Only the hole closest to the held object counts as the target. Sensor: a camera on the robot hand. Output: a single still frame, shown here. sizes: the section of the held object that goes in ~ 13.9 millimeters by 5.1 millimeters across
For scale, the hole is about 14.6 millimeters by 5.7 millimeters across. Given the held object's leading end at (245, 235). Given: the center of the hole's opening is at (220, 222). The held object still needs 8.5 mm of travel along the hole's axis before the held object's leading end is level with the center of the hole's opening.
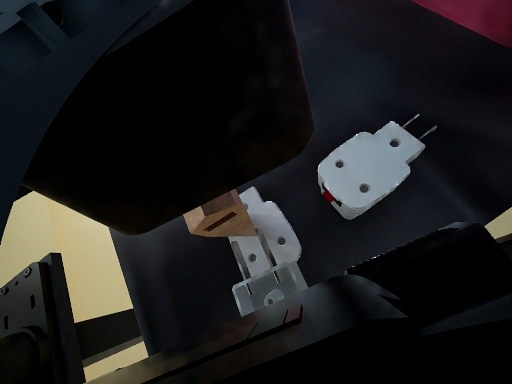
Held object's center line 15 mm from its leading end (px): (259, 269)
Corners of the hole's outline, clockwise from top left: (202, 230), (232, 211), (237, 214), (209, 231)
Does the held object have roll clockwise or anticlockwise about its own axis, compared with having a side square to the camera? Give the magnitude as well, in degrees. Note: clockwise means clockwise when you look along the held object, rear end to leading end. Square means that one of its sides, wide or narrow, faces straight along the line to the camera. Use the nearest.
Anticlockwise, 23 degrees
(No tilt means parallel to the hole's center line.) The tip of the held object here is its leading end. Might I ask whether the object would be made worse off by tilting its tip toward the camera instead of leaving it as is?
Yes
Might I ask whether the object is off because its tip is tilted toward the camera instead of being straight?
Yes
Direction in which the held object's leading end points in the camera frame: [-0.39, -0.86, 0.34]
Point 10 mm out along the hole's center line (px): (230, 243)
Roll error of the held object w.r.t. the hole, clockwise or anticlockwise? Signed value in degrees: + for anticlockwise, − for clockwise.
7
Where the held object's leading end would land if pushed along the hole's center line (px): (237, 218)
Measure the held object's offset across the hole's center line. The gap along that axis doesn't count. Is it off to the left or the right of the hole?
right
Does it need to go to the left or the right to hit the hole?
left
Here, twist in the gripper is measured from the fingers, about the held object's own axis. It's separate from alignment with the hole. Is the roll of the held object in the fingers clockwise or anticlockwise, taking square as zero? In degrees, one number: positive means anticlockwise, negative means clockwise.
9
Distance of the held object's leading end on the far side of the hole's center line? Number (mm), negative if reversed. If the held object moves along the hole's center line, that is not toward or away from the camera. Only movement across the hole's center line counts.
4.9
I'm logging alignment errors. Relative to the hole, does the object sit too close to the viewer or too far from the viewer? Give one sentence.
It sits too far from the viewer.
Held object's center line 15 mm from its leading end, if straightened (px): (261, 268)
